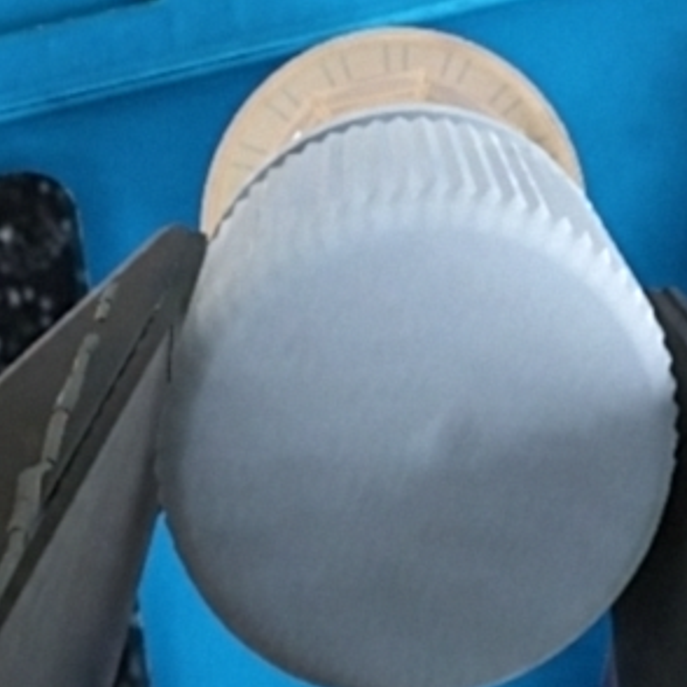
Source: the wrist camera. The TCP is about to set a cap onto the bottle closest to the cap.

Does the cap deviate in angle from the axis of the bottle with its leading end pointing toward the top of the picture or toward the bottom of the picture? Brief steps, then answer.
Leading end at [407, 306]
20 mm back along its center line: [422, 430]
If it were straight, that would be at [409, 333]
The difference has a component of 99.0 px toward the bottom of the picture
At about 17.46 px/mm, that's 99.0 / 17.46 = 5.7 mm
Its back end leans asin(5.7 / 20) = 17° that way, so its leading end points toward the top of the picture
So: up
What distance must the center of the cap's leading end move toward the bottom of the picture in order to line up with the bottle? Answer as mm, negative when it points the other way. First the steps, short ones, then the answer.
Leading end at [407, 306], bottle at [396, 223]
Gap along the axis ≈ 7.8 mm
Pushed straight on, it lands at [406, 299]
Its miss has a component of 75.3 px toward the bottom of the picture
Scale that way ≈ 12.44 px/mm
Offset = 75.3 / 12.44 = 6.1 mm
So: -6.1
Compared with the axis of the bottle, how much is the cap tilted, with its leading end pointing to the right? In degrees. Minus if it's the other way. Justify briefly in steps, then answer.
Leading end at [407, 306]
20 mm back along its center line: [422, 430]
If it were straight, that would be at [409, 333]
The difference has a component of 14.2 px to the right
At about 16.45 px/mm, that's 14.2 / 16.45 = 0.9 mm
Its back end leans asin(0.9 / 20) = 3° that way, so its leading end points to the left
So: -3
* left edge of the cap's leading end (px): [195, 311]
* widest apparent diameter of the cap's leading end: 420 px
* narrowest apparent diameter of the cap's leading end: 397 px
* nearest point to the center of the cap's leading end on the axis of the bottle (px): [396, 225]
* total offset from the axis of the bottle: 6.1 mm
